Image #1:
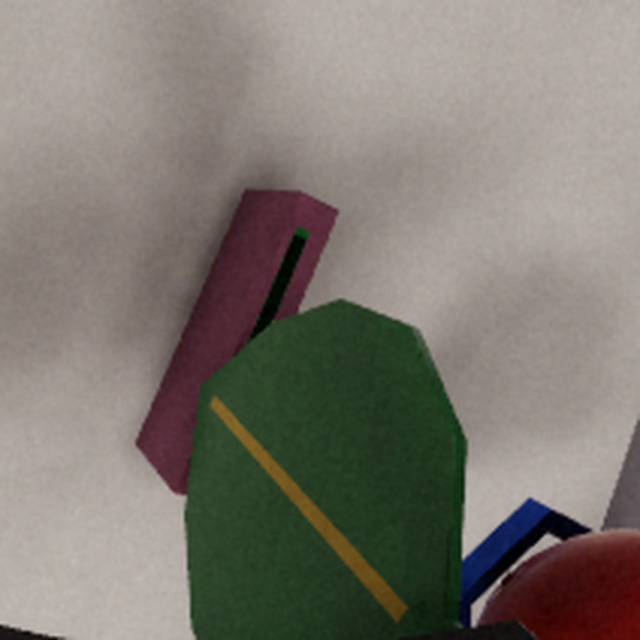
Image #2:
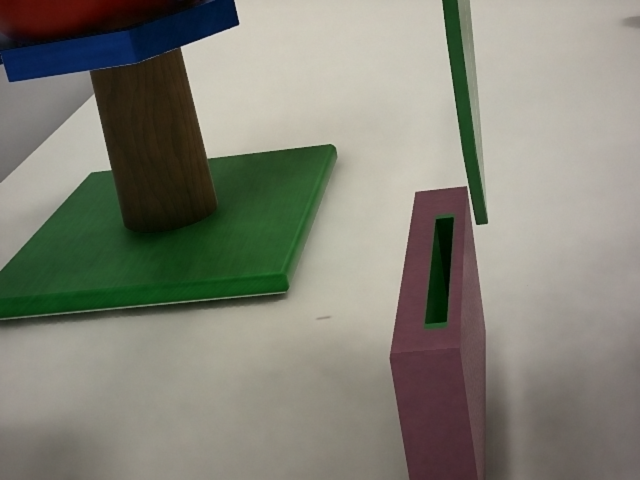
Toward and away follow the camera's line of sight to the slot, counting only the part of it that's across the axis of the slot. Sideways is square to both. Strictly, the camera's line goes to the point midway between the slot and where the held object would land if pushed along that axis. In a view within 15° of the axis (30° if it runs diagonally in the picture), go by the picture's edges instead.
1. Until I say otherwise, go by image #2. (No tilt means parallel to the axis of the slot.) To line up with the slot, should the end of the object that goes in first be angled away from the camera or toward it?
away
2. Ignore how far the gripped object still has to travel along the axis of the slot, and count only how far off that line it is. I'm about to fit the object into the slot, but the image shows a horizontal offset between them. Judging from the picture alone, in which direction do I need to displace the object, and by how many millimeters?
Left, 10.8 mm.
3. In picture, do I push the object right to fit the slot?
No
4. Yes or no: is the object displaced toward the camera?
No
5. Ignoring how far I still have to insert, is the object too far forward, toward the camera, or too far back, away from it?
It's too far back.
